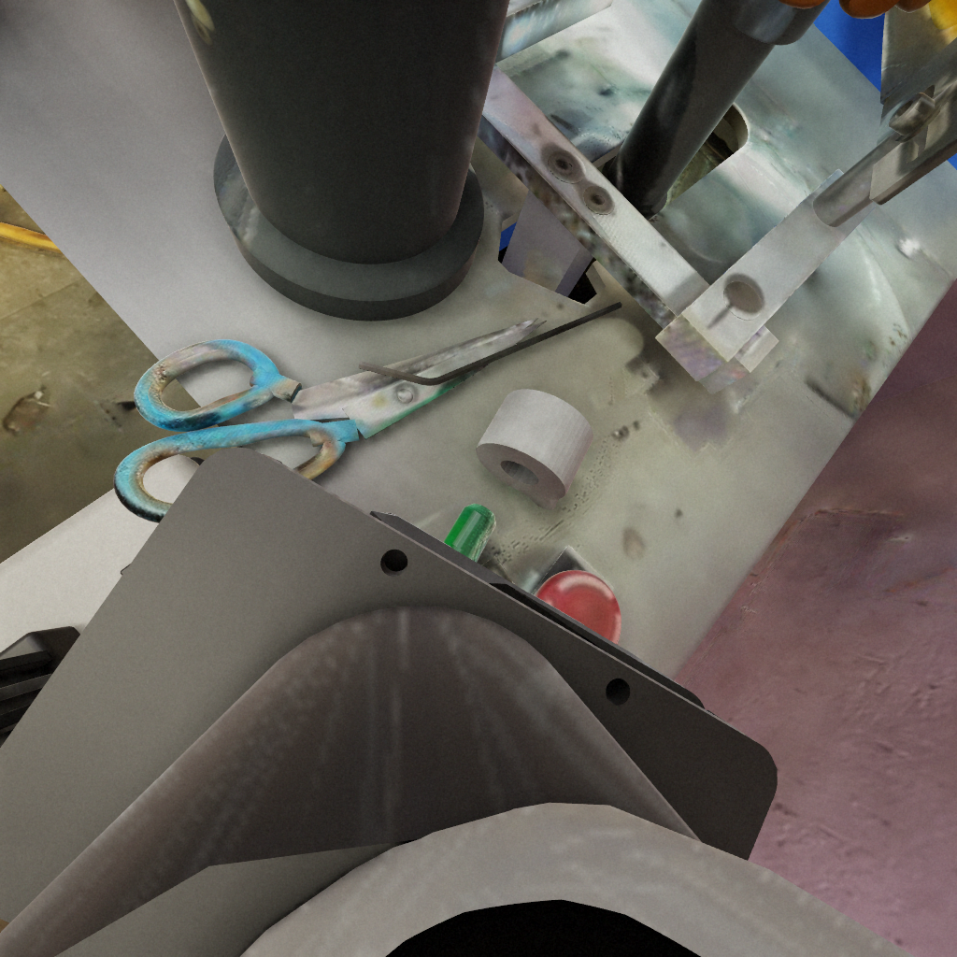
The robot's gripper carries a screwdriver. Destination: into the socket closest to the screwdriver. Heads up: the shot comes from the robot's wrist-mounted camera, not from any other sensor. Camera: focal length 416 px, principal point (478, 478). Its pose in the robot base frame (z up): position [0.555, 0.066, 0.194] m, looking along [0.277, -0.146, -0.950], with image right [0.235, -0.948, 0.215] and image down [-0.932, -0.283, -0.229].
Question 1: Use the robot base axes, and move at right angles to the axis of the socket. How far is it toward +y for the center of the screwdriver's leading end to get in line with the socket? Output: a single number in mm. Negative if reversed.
-6
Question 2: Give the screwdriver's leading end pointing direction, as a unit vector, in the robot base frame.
[0.96, -0.26, 0.00]
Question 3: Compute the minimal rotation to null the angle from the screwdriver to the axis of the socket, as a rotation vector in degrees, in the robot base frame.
[0, 0, 0]
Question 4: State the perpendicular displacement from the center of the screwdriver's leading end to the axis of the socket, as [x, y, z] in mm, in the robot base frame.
[-1.6, -5.8, -1.3]
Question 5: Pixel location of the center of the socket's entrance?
(519, 473)
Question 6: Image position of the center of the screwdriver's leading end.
(484, 508)
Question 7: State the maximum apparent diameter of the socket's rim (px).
42
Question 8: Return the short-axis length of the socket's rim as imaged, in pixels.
15
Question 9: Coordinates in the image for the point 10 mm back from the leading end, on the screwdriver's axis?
(472, 529)
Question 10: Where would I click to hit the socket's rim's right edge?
(538, 483)
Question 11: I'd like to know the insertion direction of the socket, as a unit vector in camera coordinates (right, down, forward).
[0.48, -0.82, 0.31]
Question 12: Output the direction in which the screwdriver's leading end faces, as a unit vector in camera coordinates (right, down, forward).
[0.48, -0.83, 0.30]
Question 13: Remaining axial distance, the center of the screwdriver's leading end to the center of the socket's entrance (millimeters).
22 mm
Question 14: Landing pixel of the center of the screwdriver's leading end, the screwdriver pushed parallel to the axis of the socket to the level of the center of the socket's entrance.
(508, 465)
